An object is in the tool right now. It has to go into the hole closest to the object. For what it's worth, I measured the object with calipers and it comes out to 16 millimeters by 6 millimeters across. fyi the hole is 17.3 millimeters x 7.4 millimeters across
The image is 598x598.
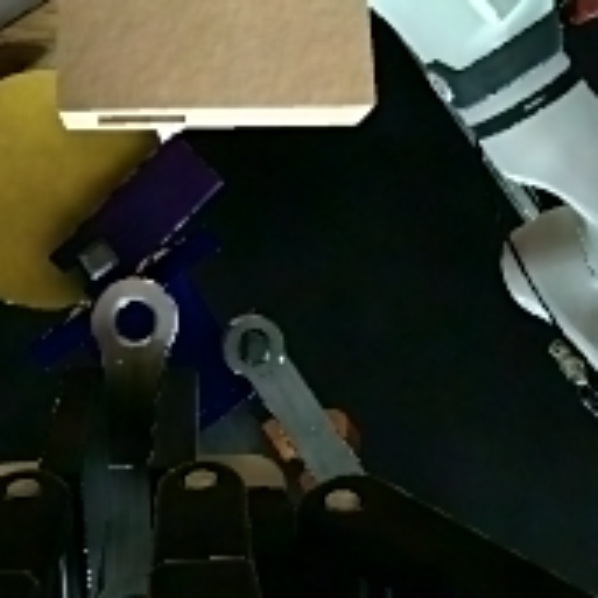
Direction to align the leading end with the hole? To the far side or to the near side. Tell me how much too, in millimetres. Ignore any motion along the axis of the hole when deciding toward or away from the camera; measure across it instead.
Can't tell exactly from this view: probably between 6.0 mm to the near side and 6.0 mm to the far side. I'd look again from closer, or from another side.
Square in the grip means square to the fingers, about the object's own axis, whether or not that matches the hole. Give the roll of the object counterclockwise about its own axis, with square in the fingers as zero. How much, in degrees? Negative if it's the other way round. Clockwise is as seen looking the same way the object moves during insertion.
1.9
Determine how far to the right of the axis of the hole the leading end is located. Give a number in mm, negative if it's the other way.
-1.5
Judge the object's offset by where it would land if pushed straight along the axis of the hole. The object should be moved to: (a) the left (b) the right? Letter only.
b
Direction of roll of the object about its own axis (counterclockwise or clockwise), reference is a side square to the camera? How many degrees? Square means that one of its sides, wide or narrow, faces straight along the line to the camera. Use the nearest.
Counterclockwise, 5.5°
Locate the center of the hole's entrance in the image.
[141, 119]
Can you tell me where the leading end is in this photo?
[135, 278]
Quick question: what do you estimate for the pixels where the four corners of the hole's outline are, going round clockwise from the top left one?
[95, 116], [185, 114], [184, 123], [97, 125]
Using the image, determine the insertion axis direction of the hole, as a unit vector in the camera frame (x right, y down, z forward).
[-0.03, -0.97, 0.23]
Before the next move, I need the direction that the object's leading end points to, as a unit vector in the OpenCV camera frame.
[-0.03, -0.98, 0.20]
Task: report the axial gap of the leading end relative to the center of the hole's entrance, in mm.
30.3 mm
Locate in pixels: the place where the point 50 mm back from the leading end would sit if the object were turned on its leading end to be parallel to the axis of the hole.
[138, 561]
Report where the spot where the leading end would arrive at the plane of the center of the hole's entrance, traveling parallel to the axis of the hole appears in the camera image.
[133, 124]
